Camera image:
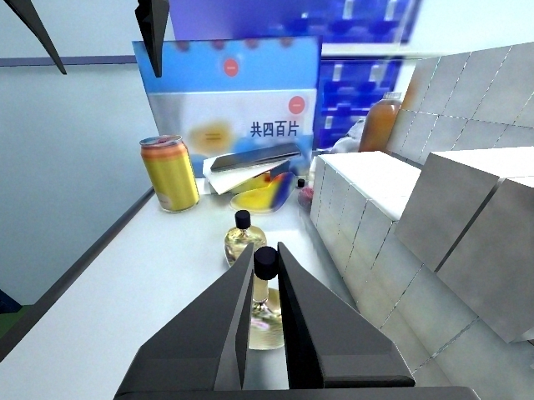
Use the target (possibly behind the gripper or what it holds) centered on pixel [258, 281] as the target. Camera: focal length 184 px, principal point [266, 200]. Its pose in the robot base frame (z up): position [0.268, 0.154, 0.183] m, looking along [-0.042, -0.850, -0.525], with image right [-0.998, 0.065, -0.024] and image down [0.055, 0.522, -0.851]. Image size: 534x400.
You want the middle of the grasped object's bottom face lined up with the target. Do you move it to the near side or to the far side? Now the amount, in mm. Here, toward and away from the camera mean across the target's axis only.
Near side, 1.6 mm
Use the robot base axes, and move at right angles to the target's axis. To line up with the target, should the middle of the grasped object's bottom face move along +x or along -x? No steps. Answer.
+x
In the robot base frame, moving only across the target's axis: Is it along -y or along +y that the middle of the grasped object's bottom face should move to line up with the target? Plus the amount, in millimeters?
+y, 1.7 mm
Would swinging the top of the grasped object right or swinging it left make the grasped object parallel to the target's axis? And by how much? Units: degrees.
Left, 1.3 deg
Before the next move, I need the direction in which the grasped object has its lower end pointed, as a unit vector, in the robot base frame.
[0.02, -0.03, -1.00]
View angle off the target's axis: 34.6 deg
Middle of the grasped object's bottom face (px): [266, 269]
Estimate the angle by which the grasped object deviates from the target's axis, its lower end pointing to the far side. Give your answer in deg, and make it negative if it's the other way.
1.5
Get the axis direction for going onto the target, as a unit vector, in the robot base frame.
[0.00, 0.00, -1.00]
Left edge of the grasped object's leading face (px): [254, 270]
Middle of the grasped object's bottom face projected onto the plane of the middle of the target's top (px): [266, 278]
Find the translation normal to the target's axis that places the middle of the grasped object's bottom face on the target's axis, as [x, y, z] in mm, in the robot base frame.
[5.1, 1.7, 0.0]
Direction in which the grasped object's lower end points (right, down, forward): [0.00, 0.84, 0.55]
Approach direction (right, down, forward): [0.02, 0.85, 0.52]
